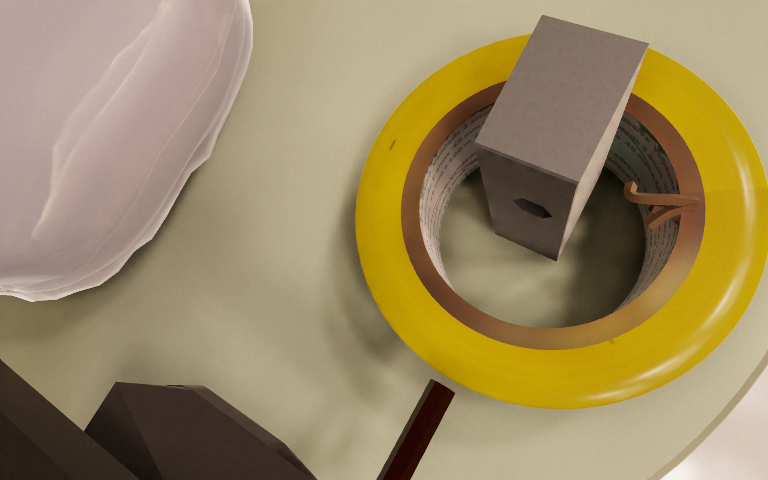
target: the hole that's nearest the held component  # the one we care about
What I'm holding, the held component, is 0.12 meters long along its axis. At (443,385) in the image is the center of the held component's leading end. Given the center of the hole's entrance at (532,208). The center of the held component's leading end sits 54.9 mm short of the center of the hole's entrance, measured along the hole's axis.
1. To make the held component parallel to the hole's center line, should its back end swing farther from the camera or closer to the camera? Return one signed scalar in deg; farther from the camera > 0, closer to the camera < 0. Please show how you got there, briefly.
Leading end at (443,385)
20 mm back along its center line: (406,454)
If it were straight, that would be at (408,453)
The difference has a component of 3.2 px closer to the camera
At about 0.97 px/mm, that's 3.2 / 0.97 = 3.3 mm
Its back end leans asin(3.3 / 20) = 9° that way, so its leading end points farther from the camera
Answer: +9
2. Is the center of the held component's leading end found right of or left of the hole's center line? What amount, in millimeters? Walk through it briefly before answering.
Leading end at (443,385), hole at (532,208)
Gap along the axis ≈ 54.9 mm
Pushed straight in, it lands at (533,209)
Its miss has a component of 1.1 px right
Scale that way ≈ 3.66 px/mm
Offset = 1.1 / 3.66 = 0.3 mm
Answer: 0.3 mm right
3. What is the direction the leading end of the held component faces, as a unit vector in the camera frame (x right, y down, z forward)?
[0.51, -0.83, 0.25]
